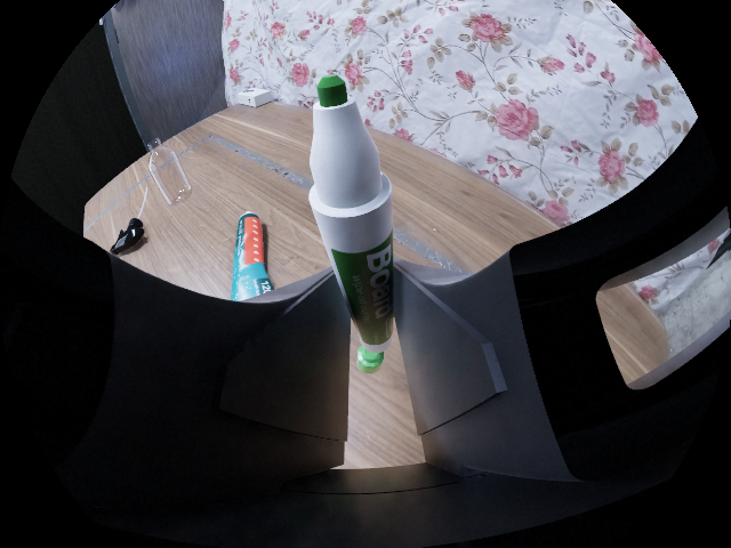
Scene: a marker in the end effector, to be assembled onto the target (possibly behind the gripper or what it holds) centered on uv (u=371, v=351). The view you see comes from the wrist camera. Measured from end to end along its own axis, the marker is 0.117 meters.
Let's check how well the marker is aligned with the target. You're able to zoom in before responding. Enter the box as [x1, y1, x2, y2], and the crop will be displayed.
[310, 280, 430, 400]
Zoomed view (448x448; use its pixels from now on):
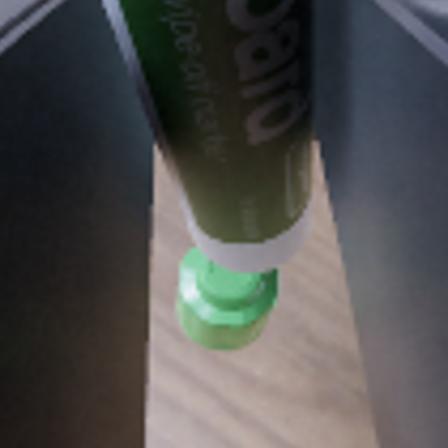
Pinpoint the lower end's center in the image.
(251, 215)
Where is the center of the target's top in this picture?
(232, 267)
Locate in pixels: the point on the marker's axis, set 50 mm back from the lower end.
(218, 36)
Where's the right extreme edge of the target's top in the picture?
(265, 274)
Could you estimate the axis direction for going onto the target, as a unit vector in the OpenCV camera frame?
[-0.04, 0.55, 0.84]
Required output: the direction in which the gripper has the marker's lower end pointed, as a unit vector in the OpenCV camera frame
[0.10, 0.55, 0.83]
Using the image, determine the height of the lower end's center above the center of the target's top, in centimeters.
2.05 cm
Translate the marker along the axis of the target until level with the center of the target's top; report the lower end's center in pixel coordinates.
(241, 256)
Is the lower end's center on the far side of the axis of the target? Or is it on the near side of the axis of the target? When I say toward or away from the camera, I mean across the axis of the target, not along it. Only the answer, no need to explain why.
far side
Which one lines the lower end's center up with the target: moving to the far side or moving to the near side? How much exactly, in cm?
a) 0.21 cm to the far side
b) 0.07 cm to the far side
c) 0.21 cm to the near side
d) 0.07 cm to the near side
c
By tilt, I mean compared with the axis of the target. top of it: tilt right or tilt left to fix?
right
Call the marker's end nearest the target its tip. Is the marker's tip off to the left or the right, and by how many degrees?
The right, 7.6°
